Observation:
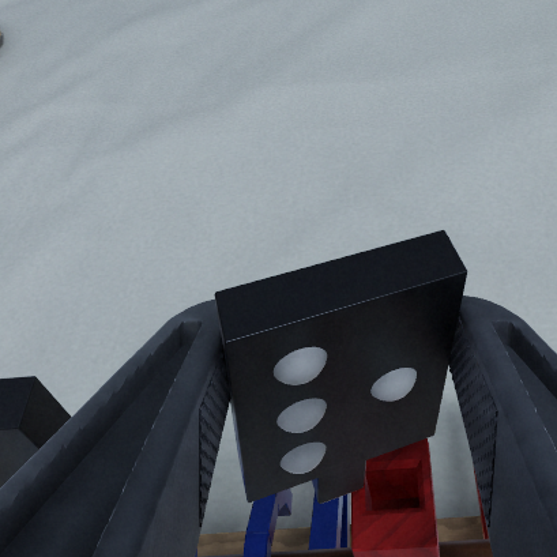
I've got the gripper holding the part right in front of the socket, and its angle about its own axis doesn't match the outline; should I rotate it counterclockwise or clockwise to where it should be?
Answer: Rotate it 18° clockwise.
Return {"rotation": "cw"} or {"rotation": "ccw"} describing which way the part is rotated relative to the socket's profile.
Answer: {"rotation": "ccw"}
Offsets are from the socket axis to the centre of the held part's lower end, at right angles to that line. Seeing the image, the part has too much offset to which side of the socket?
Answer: The left
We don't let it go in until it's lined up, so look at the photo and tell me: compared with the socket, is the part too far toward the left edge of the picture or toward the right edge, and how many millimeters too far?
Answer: Toward the left edge, 8.9 mm
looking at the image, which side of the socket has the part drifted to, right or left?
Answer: left
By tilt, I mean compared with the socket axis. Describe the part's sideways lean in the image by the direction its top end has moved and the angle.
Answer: Right, 8°
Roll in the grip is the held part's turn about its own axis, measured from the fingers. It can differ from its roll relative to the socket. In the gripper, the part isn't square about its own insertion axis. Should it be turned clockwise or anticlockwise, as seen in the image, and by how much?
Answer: clockwise, 19°
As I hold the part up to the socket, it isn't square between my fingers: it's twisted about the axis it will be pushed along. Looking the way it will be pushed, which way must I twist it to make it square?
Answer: Clockwise
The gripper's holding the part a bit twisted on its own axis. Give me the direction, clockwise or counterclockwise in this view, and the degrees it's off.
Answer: Counterclockwise, 19°
